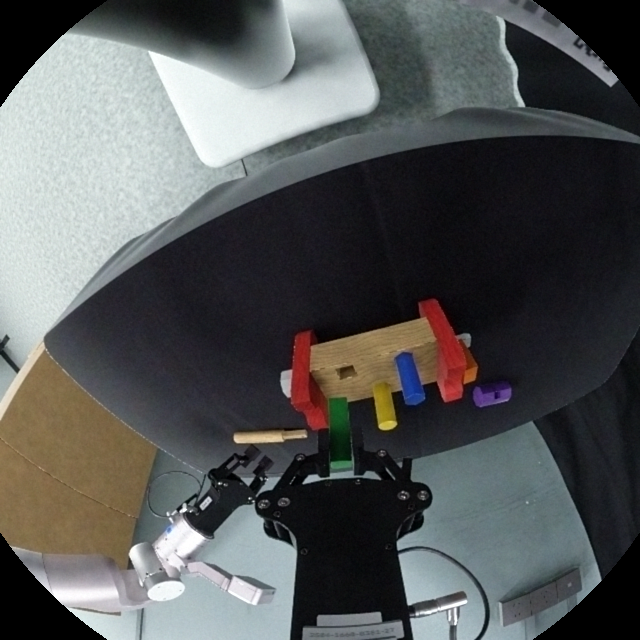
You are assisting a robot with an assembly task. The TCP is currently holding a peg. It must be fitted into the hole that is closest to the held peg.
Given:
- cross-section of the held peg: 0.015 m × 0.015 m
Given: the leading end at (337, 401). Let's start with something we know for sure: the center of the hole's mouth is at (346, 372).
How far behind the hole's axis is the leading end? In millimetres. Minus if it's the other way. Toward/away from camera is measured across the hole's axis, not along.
5.8
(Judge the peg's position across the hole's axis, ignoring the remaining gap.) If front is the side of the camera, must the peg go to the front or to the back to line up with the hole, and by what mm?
To the front, 5.8 mm.
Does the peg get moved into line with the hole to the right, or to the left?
right
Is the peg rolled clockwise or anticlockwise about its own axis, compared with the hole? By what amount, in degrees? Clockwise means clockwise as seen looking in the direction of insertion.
13° clockwise
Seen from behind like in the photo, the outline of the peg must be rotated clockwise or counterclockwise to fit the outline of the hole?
counterclockwise
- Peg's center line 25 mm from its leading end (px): (339, 429)
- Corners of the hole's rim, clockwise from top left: (335, 369), (353, 365), (357, 375), (340, 379)
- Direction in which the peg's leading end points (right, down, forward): [-0.01, -0.64, 0.77]
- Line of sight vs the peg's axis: 58°
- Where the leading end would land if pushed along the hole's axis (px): (336, 377)
